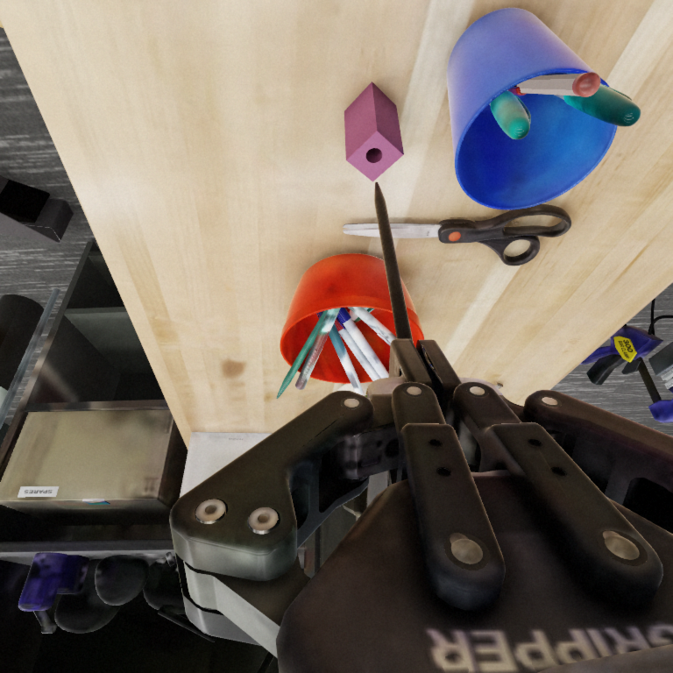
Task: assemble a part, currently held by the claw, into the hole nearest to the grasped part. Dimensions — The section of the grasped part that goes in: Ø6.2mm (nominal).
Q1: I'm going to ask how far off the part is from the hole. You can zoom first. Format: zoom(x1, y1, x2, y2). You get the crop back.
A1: zoom(330, 130, 430, 230)
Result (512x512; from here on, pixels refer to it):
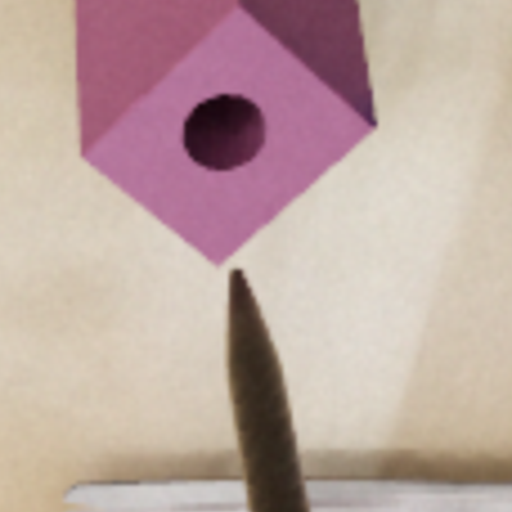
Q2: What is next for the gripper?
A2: Swing the part's rear end 2° left and 7° farther from the camera, pivoting on its leading end. Shift the part 3.0 mm farther from the camera. Then slide it straight in.
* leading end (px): (236, 273)
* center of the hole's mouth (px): (224, 133)
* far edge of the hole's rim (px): (227, 170)
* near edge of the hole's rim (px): (220, 94)
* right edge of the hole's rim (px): (267, 127)
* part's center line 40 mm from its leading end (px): (272, 475)
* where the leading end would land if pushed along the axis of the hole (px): (221, 111)
